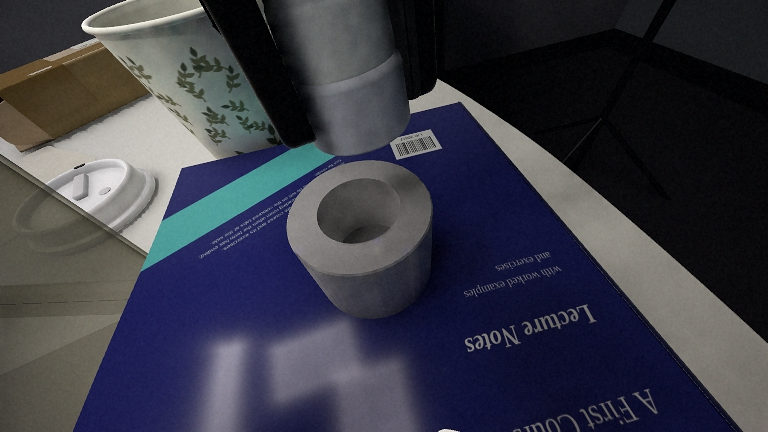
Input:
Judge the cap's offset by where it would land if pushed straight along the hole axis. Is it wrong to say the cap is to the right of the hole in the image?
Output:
No
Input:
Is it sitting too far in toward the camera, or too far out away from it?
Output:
Too far out away from it
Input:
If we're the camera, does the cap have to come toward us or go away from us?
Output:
toward us
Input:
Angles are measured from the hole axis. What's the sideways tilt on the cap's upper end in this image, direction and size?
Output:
Left, 4°
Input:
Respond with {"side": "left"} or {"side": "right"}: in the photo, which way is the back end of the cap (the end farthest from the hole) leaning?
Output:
{"side": "left"}
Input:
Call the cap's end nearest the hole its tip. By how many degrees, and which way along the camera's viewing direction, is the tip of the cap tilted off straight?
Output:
3° toward the camera
